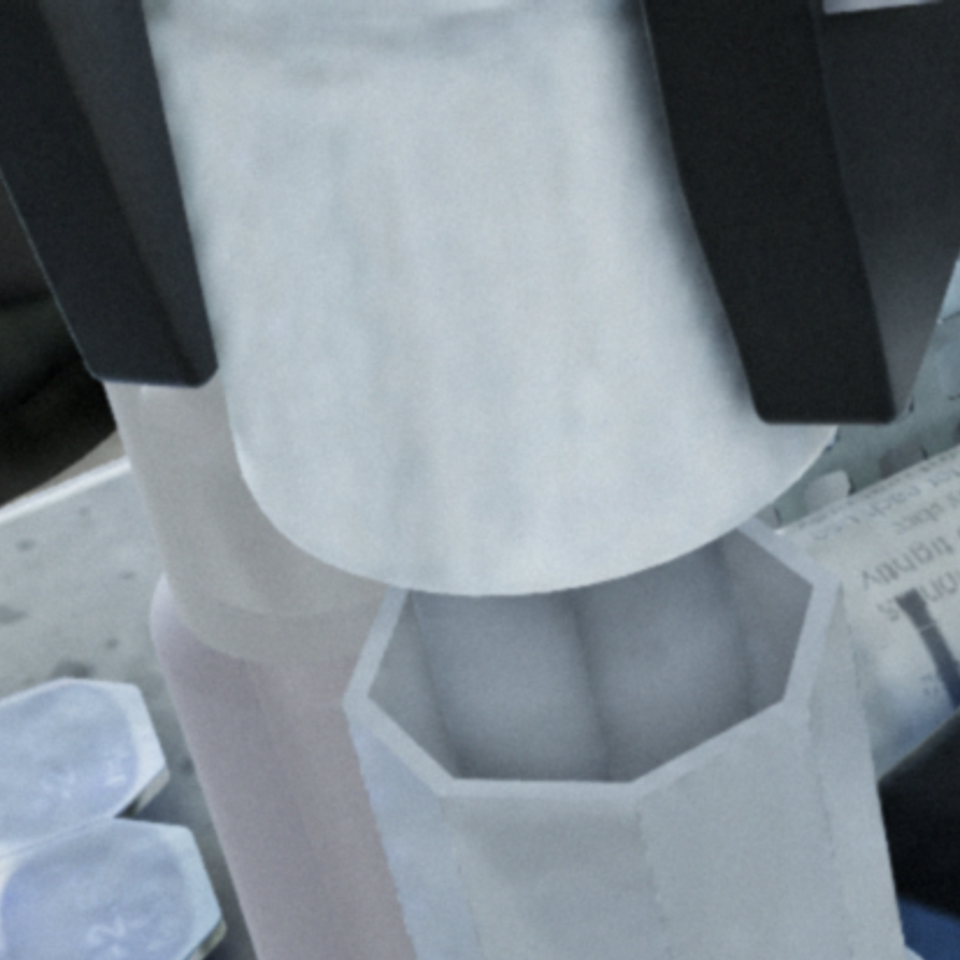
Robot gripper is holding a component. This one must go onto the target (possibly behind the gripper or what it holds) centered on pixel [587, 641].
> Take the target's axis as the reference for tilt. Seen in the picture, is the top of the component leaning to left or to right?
right

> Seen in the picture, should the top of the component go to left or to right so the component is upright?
left

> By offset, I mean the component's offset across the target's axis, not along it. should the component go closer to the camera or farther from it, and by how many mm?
closer to the camera, 5.0 mm

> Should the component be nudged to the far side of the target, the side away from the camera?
No
